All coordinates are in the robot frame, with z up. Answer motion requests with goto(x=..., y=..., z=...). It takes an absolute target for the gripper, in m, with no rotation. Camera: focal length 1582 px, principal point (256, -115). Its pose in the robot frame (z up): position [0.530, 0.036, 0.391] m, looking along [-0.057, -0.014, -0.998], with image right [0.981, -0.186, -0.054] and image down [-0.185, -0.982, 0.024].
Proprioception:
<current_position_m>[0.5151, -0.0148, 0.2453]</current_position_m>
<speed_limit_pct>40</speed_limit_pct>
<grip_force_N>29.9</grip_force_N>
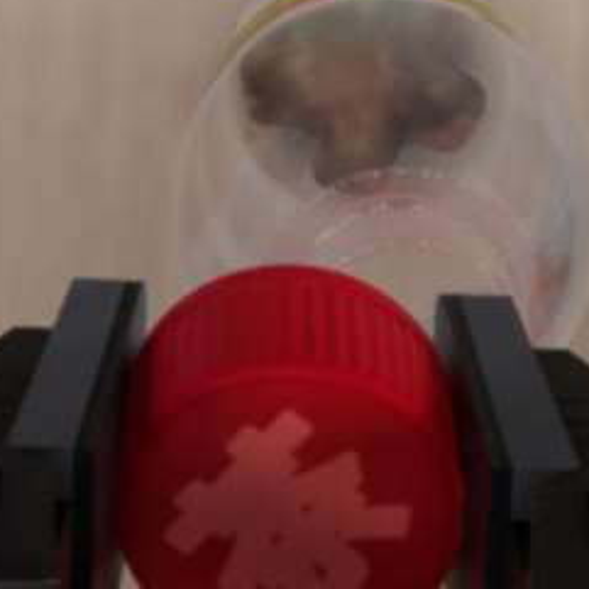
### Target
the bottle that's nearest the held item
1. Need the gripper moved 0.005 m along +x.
goto(x=0.5201, y=-0.0148, z=0.2453)

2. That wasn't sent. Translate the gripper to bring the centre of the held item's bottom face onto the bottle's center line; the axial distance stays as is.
goto(x=0.5264, y=-0.0174, z=0.2453)
